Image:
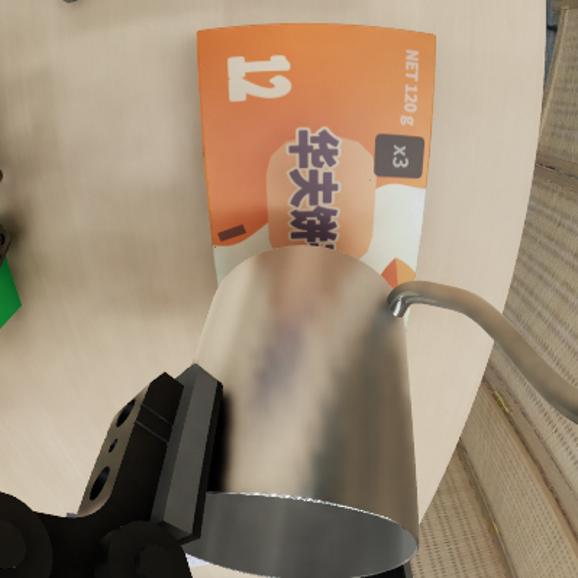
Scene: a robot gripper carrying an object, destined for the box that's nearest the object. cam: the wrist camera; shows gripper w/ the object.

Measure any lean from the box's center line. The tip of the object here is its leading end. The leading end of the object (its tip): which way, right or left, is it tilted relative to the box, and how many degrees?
Right, 10.0°

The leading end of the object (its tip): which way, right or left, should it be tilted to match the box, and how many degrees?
Left, 10.0°

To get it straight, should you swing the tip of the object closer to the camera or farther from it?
farther

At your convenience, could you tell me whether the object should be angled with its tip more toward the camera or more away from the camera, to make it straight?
Away

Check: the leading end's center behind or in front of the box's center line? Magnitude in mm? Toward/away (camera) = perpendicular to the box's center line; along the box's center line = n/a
2 mm in front

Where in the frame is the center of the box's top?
(318, 296)

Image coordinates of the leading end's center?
(306, 330)

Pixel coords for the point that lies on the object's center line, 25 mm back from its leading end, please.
(300, 380)

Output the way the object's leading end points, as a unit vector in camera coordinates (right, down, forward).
[0.08, -0.67, 0.74]

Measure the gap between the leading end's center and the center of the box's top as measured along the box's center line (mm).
27

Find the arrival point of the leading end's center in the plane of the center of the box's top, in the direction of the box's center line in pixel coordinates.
(301, 296)

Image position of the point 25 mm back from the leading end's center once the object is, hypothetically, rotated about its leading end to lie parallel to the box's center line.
(313, 374)
